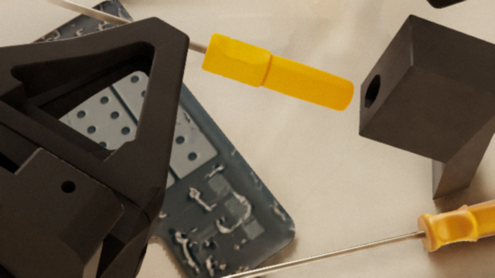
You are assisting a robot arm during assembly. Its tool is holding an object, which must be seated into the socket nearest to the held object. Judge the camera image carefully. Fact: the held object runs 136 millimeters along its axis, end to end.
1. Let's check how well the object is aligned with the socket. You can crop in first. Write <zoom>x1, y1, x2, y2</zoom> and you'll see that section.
<zoom>240, 10, 400, 170</zoom>
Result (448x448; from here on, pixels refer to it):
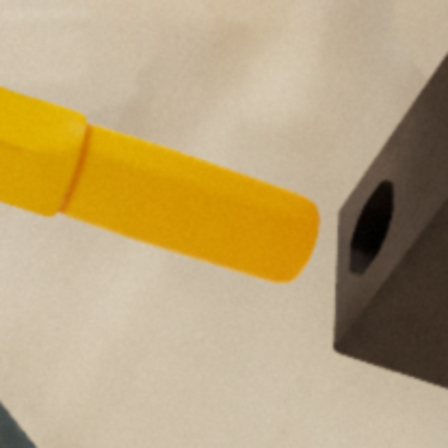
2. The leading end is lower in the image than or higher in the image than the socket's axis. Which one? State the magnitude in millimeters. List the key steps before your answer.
Leading end at [307, 245], socket at [371, 228]
Gap along the axis ≈ 7.4 mm
Pushed straight in, it lands at [362, 264]
Its miss has a component of 36.2 px down in the image
Scale that way ≈ 8.18 px/mm
Offset = 36.2 / 8.18 = 4.4 mm
Answer: lower, 4.4 mm
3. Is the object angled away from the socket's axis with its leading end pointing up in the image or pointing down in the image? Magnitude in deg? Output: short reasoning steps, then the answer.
Leading end at [307, 245]
30 mm back along its center line: [76, 169]
If it were straight, that would be at [77, 169]
The difference has a component of 1.0 px down in the image
At about 8.39 px/mm, that's 1.0 / 8.39 = 0.1 mm
Its back end leans asin(0.1 / 30) = 0° that way
Answer: 0 degrees
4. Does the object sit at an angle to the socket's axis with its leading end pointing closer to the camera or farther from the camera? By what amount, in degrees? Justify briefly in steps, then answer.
Leading end at [307, 245]
30 mm back along its center line: [76, 169]
If it were straight, that would be at [77, 169]
The difference has a component of 1.0 px farther from the camera
At about 1.24 px/mm, that's 1.0 / 1.24 = 0.8 mm
Its back end leans asin(0.8 / 30) = 2° that way, so its leading end points closer to the camera
Answer: closer, 2 degrees
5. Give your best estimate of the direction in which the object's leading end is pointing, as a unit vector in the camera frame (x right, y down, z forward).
[0.95, 0.30, 0.12]
